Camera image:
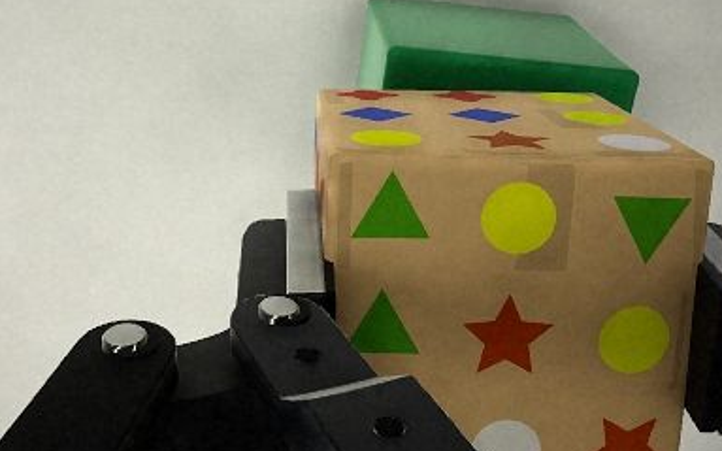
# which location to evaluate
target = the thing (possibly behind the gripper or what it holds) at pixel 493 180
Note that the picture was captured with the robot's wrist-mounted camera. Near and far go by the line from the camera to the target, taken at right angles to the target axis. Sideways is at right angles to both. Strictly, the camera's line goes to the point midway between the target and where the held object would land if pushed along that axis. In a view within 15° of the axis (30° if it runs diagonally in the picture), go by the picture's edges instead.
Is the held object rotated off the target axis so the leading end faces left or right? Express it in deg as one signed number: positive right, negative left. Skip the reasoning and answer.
-3
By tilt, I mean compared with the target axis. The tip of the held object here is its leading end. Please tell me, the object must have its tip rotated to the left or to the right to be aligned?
To the right.
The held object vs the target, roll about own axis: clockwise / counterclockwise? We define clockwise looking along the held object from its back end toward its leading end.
Counterclockwise
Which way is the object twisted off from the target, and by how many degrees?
Counterclockwise, 5°
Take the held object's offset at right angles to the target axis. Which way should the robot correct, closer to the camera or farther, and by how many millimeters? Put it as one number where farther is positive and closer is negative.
-1.6 mm
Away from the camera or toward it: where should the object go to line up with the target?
Toward it
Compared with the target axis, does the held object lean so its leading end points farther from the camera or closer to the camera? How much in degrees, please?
Farther, 7°
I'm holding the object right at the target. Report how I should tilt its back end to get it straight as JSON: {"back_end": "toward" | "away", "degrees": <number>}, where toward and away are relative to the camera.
{"back_end": "away", "degrees": 7}
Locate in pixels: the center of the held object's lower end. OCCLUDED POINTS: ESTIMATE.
(447, 223)
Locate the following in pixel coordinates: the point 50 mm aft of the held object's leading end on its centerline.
(504, 327)
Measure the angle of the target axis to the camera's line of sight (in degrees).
26°
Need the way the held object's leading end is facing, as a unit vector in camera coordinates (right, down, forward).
[-0.02, -0.24, 0.97]
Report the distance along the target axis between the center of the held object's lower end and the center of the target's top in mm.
6.8 mm
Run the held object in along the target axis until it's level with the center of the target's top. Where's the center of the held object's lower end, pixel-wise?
(442, 209)
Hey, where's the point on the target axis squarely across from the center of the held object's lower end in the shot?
(500, 193)
